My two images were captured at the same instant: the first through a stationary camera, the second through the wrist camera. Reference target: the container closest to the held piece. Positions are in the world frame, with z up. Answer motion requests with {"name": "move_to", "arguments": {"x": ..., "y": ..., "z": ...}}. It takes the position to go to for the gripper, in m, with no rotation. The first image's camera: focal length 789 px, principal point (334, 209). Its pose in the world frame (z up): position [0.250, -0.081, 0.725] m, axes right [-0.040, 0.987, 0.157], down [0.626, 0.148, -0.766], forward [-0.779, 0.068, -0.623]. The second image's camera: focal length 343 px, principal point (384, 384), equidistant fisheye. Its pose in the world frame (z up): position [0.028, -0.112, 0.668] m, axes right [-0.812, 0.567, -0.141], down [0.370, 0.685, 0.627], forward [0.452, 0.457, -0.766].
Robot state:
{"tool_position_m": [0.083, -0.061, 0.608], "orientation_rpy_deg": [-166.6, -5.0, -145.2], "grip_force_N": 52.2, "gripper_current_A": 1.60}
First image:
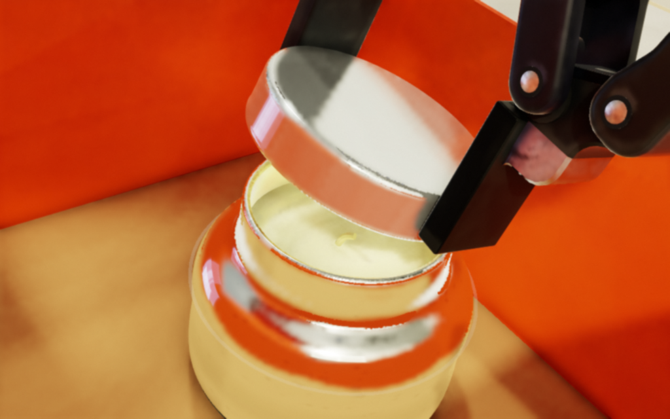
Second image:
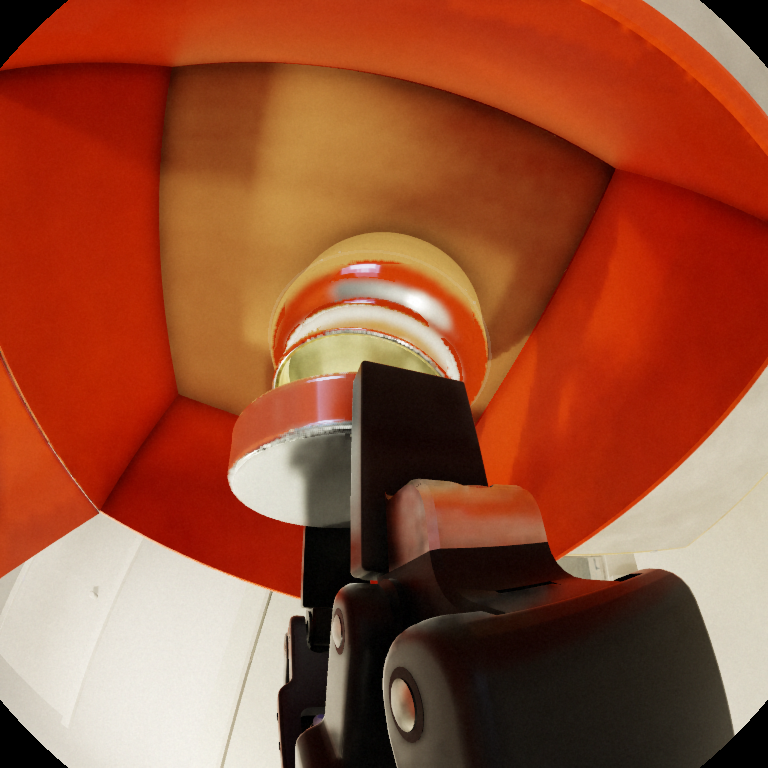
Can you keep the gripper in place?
{"name": "move_to", "arguments": {"x": 0.083, "y": -0.061, "z": 0.608}}

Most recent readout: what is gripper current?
1.60 A

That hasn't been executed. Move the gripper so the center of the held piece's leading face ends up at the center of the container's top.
{"name": "move_to", "arguments": {"x": 0.083, "y": -0.060, "z": 0.593}}
